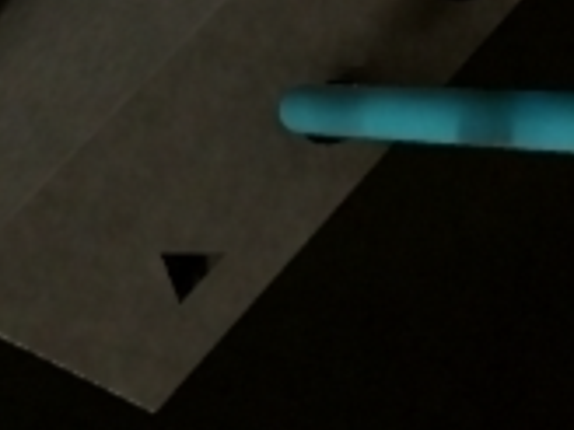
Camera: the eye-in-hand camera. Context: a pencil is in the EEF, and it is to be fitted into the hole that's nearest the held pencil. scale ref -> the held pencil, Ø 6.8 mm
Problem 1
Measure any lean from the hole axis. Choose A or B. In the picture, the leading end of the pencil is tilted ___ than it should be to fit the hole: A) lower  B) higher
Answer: A
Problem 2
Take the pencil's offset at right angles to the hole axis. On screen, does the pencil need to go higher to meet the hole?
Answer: No
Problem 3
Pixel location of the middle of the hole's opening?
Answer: [333, 112]
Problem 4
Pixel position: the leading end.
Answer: [300, 108]
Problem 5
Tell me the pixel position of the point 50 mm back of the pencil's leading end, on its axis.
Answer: [515, 119]
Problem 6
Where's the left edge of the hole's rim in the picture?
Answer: [297, 121]
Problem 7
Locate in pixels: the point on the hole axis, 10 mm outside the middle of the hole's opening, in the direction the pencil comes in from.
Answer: [358, 132]
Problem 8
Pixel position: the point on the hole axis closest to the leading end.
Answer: [338, 116]
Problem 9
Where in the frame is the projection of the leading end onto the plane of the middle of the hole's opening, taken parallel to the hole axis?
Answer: [295, 104]
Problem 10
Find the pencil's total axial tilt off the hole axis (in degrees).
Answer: 16°
